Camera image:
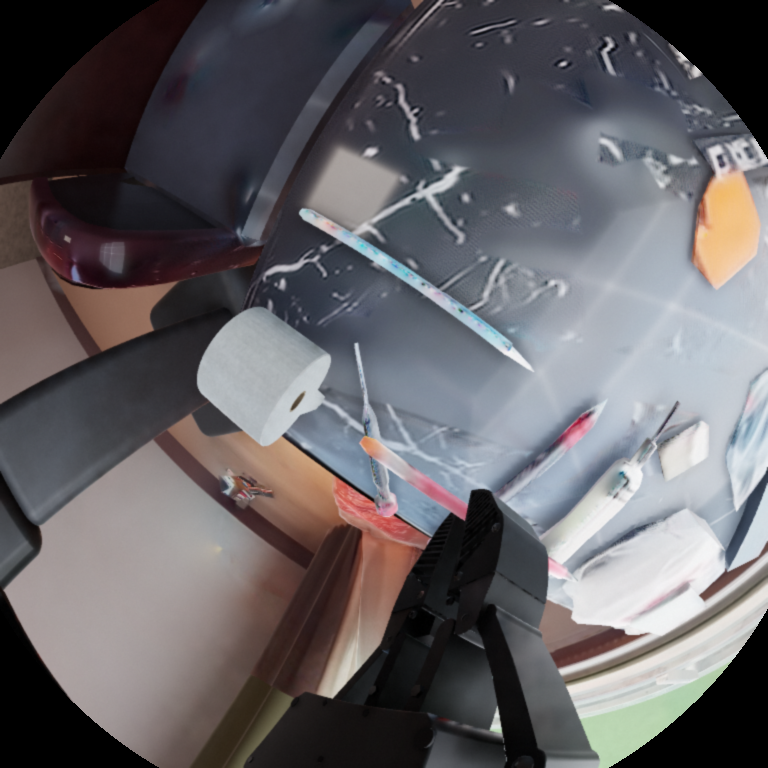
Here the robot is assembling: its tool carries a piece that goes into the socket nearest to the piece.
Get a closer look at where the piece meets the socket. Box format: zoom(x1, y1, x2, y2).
zoom(230, 350, 420, 540)
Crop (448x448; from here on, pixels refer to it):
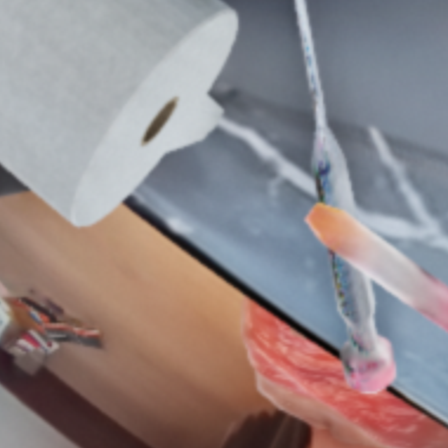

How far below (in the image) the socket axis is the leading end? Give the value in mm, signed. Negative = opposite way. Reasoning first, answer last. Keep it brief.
Leading end at (311, 210), socket at (159, 121)
Gap along the axis ≈ 34.0 mm
Pushed straight in, it lands at (168, 106)
Its miss has a component of 17.8 px up in the image
Scale that way ≈ 5.12 px/mm
Offset = 17.8 / 5.12 = 3.5 mm
So: -3.5

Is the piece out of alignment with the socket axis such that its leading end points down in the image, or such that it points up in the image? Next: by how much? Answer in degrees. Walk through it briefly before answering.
Leading end at (311, 210)
20 mm back along its center line: (395, 272)
If it were straight, that would be at (397, 270)
The difference has a component of 2.5 px down in the image
At about 5.19 px/mm, that's 2.5 / 5.19 = 0.5 mm
Its rear end leans asin(0.5 / 20) = 1° that way, so its leading end points up in the image
So: Up, 1°

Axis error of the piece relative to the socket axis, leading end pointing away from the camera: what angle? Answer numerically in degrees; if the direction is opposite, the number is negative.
0
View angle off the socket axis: 78°
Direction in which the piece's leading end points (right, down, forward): [-0.80, -0.60, 0.01]
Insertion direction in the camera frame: [-0.81, -0.58, 0.02]
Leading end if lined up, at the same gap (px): (300, 225)
